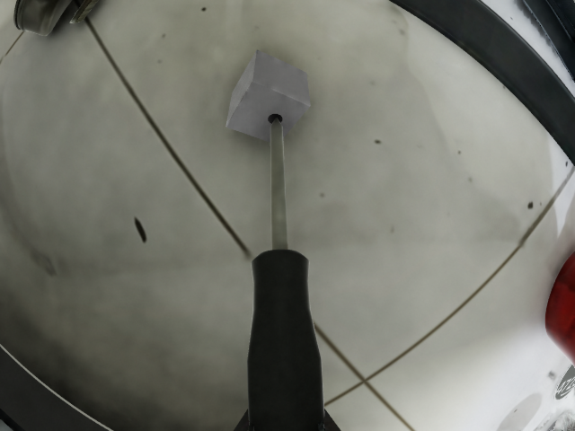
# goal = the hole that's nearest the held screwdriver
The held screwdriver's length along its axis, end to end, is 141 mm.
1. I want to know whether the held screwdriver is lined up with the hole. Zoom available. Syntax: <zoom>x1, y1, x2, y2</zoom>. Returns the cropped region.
<zoom>220, 90, 320, 190</zoom>
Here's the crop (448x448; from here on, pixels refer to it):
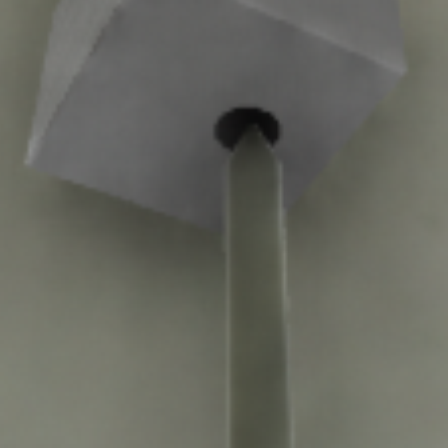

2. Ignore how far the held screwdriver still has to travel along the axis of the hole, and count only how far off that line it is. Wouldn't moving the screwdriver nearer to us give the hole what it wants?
No

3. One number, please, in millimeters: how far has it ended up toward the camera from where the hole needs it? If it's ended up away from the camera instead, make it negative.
+1.9 mm

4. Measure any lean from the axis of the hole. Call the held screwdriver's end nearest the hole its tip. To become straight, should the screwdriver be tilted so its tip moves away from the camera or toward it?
It should be tilted so its tip moves toward the camera.

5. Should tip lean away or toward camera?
toward
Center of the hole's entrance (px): (247, 130)
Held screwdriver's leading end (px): (252, 128)
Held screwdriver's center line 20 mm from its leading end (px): (255, 281)
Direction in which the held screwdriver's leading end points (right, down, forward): [-0.04, -0.86, 0.51]
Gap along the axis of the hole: 1.8 mm
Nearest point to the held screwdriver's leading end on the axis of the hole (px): (247, 143)
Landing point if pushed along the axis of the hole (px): (252, 116)
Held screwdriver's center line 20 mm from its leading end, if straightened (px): (250, 288)
